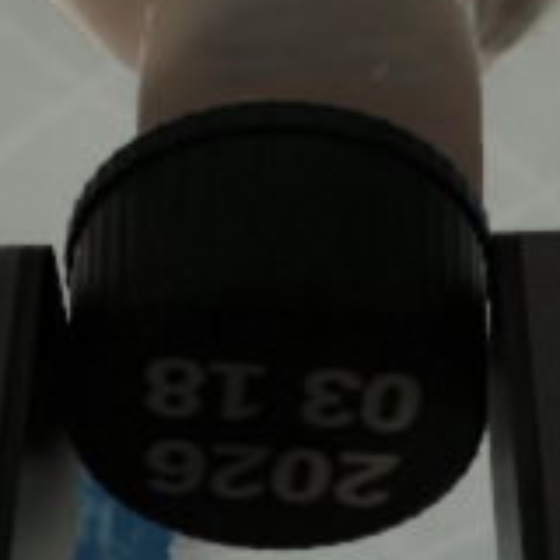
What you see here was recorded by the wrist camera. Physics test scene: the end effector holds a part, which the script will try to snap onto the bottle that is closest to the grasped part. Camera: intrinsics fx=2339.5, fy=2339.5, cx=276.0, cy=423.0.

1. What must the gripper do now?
Shift the part 2.1 mm to the right and 2.7 mm nearer to the camera. Then push it straight on.
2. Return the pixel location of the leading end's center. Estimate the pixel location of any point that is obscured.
(279, 252)
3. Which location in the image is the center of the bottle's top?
(309, 202)
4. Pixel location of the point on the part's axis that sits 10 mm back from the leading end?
(277, 359)
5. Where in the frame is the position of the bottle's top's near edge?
(310, 70)
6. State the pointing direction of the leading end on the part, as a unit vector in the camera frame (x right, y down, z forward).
[0.01, -0.78, 0.63]
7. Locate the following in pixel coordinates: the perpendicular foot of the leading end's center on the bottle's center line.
(309, 226)
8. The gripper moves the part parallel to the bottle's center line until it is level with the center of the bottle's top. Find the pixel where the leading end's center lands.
(279, 228)
